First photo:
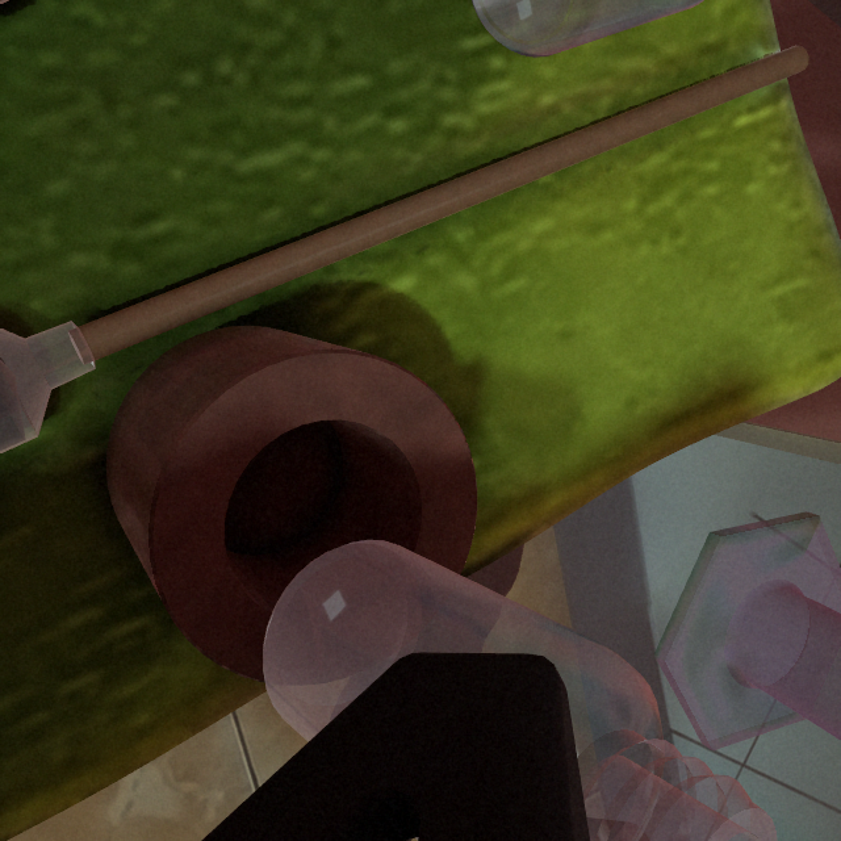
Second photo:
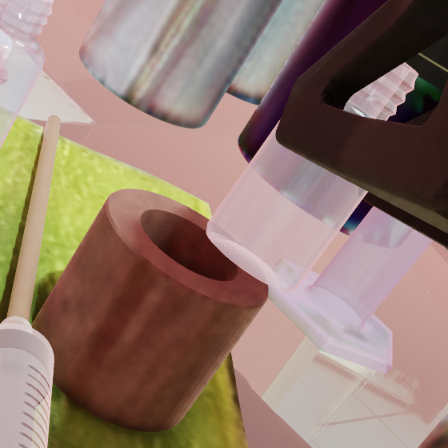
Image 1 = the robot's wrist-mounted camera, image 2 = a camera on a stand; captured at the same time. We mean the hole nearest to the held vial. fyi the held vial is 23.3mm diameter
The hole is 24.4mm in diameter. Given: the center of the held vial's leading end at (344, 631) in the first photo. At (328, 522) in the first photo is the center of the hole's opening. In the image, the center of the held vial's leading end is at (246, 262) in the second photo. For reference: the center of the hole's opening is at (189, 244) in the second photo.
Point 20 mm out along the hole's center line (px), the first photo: (398, 577)
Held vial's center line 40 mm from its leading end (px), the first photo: (603, 805)
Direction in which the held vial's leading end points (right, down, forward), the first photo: [-0.59, -0.17, 0.79]
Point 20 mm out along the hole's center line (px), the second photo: (239, 169)
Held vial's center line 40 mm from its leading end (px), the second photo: (358, 107)
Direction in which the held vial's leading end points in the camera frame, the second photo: [-0.56, 0.81, 0.18]
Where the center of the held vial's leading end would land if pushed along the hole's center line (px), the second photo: (237, 275)
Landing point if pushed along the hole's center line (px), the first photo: (334, 620)
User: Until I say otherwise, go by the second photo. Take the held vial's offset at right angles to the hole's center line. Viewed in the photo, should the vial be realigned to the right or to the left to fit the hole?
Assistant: Left
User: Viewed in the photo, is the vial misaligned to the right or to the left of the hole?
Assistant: Right
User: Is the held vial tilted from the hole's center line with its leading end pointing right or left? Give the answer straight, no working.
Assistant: Left
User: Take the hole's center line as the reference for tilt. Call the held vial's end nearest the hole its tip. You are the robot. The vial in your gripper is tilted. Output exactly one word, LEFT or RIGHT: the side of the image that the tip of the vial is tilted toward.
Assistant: LEFT
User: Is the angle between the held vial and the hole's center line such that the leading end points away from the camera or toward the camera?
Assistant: Toward
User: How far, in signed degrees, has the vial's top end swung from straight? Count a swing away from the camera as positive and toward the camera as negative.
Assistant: +11°
